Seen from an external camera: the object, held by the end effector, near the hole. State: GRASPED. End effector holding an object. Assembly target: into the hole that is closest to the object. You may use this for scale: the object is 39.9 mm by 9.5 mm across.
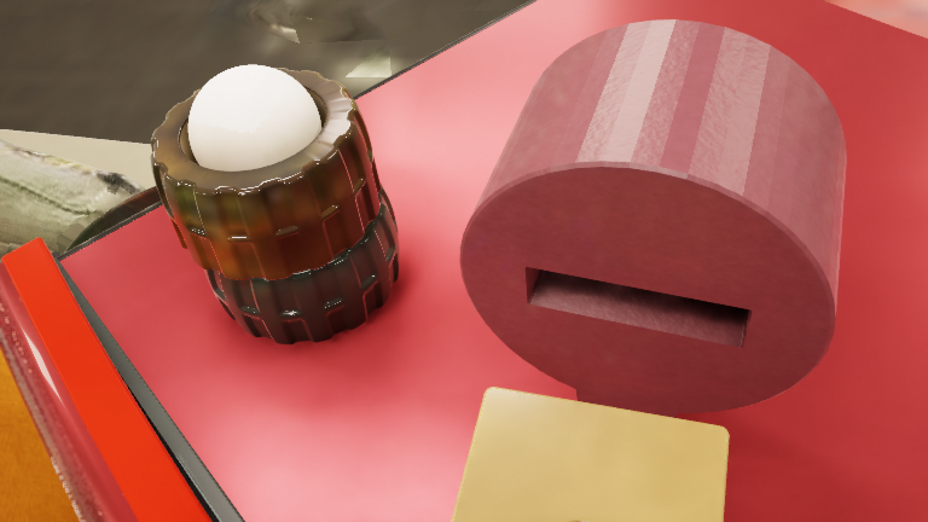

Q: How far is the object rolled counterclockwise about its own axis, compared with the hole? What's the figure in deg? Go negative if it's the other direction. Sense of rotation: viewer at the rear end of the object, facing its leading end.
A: -1
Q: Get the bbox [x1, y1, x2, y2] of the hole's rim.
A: [525, 266, 752, 348]
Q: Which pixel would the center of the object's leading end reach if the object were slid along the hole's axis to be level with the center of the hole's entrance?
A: (633, 306)
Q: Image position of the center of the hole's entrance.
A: (632, 306)
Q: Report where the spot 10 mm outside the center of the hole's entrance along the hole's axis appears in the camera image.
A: (621, 348)
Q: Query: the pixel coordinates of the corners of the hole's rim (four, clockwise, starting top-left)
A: (525, 266), (752, 310), (742, 348), (527, 303)
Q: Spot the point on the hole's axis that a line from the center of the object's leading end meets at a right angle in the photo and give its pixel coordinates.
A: (602, 417)
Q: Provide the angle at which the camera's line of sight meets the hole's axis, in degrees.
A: 51°
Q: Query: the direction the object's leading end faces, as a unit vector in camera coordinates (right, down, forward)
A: [0.24, -0.80, 0.55]
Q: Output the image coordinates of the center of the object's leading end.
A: (603, 417)
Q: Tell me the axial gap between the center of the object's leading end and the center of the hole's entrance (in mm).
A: 25 mm
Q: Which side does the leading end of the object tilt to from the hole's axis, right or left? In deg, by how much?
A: Left, 5°
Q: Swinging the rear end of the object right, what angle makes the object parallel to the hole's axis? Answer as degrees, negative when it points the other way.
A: -5
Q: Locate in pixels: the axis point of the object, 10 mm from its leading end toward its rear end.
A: (593, 472)
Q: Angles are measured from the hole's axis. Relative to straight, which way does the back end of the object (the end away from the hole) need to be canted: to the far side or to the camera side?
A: Camera side
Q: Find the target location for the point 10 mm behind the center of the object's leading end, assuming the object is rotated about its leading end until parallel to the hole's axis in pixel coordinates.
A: (589, 468)
